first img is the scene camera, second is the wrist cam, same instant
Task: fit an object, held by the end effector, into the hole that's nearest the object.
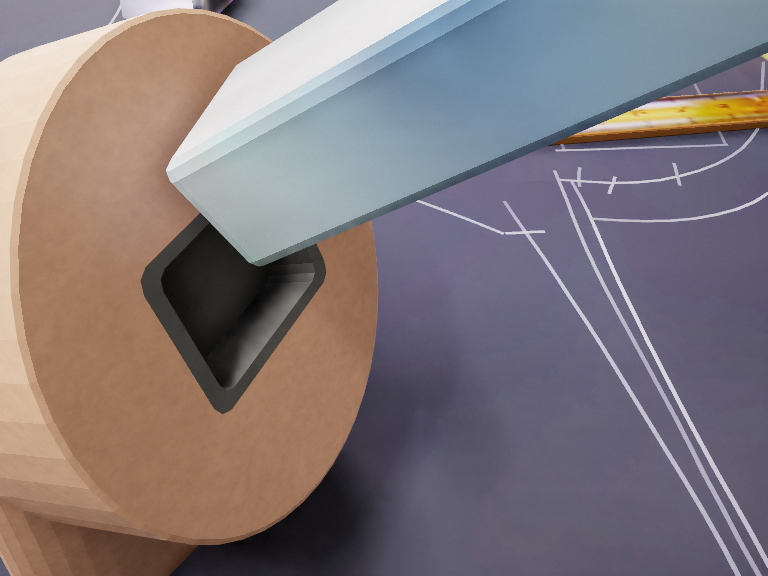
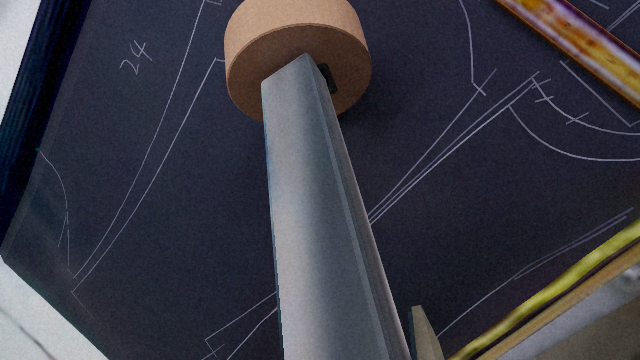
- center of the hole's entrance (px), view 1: (247, 275)
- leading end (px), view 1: (241, 166)
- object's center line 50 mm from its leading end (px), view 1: (435, 63)
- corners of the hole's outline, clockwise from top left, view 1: (266, 164), (318, 273), (226, 397), (155, 278)
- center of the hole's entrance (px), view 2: (302, 89)
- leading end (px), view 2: (293, 80)
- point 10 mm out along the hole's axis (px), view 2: (303, 99)
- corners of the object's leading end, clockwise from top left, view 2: (260, 81), (306, 50), (324, 79), (282, 105)
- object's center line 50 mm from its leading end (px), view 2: (302, 128)
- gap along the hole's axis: 11.7 mm
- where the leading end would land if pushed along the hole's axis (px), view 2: (291, 67)
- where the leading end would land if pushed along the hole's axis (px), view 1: (199, 172)
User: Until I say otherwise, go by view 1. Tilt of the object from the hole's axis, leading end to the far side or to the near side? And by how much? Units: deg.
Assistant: far side, 2 degrees
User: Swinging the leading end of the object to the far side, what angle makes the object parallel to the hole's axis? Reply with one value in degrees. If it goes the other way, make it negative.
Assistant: -2
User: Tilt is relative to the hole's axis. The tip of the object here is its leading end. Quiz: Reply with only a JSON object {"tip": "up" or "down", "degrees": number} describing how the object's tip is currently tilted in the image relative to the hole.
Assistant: {"tip": "down", "degrees": 14}
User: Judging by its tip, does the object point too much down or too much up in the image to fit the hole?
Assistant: down
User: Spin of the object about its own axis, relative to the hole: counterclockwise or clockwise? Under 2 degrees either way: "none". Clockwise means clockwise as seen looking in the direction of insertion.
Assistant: counterclockwise
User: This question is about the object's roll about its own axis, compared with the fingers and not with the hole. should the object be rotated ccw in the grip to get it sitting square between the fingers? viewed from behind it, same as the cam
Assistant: yes
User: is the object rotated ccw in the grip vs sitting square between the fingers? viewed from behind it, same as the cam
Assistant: no
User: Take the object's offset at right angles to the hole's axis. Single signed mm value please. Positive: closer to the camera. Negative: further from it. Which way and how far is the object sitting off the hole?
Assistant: 11.6
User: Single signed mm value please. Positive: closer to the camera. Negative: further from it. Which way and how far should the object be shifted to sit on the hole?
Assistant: -11.6
